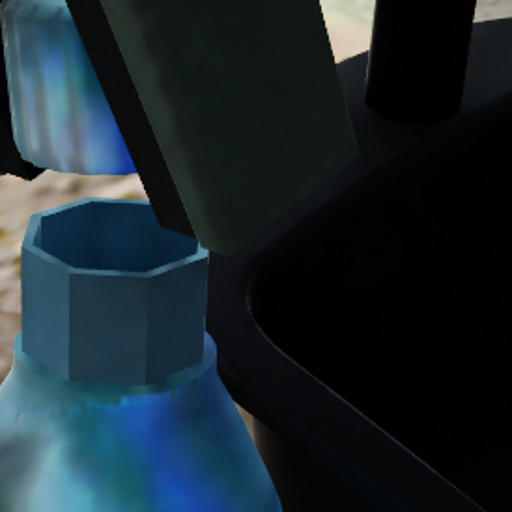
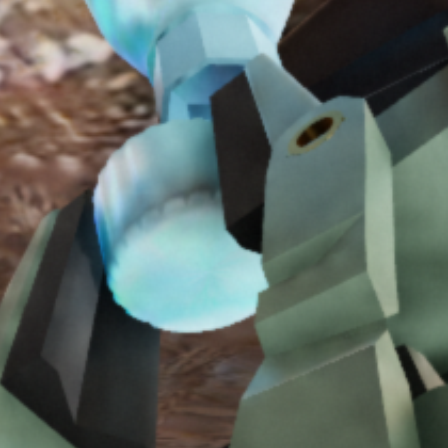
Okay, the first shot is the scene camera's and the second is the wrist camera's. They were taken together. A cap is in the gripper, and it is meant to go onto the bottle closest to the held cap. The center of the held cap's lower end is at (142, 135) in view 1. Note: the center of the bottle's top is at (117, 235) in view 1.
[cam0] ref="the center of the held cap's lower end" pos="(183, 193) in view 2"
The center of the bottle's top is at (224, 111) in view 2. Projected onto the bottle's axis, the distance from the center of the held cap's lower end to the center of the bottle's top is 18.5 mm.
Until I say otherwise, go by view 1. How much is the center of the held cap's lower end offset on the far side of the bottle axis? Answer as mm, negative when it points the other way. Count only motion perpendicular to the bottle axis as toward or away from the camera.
-10.1
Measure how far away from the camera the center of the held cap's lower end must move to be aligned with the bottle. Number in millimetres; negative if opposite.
10.1
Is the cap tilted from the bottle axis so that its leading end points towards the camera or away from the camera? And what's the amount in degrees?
towards, 5°
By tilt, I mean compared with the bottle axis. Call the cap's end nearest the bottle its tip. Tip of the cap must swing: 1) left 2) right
1
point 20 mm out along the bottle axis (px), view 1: (120, 95)
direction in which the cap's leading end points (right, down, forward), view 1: [0.11, 0.93, 0.36]
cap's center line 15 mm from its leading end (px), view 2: (201, 251)
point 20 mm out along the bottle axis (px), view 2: (242, 184)
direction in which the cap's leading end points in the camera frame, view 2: [-0.23, -0.59, 0.77]
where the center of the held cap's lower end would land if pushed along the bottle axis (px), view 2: (172, 125)
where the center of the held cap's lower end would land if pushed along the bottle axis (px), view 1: (138, 268)
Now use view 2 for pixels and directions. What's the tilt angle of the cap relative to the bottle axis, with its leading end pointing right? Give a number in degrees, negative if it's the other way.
-6
